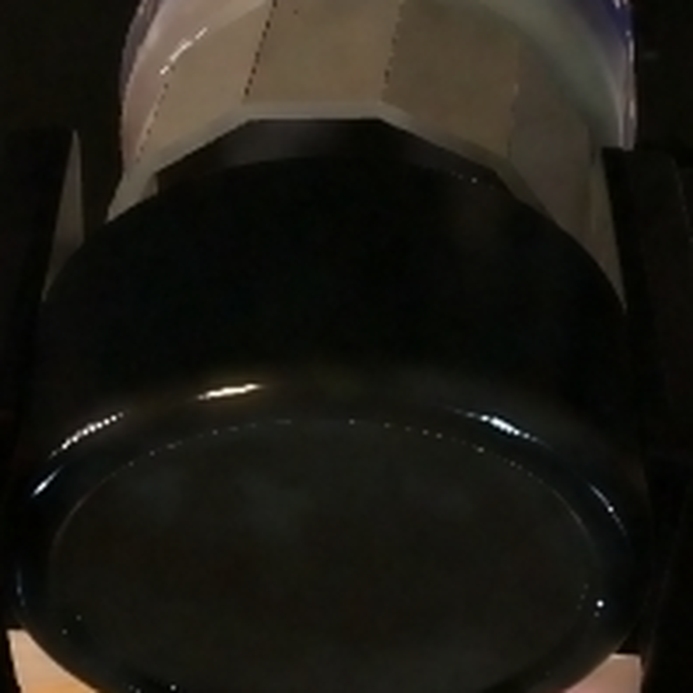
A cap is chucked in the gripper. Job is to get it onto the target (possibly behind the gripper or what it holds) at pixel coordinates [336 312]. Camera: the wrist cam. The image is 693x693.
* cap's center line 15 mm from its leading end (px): (328, 521)
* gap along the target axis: 5 mm
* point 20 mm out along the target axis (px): (299, 486)
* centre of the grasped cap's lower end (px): (335, 359)
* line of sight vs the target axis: 38 deg
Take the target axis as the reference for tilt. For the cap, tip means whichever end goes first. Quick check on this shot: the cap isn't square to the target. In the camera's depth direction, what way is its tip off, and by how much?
Toward the camera, 9°
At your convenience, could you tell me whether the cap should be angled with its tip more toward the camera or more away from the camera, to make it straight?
Away
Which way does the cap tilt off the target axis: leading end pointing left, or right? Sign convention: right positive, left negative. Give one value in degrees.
-7
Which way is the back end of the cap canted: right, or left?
It's canted right.
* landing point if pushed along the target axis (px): (343, 318)
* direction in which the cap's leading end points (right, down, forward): [0.07, -0.70, 0.71]
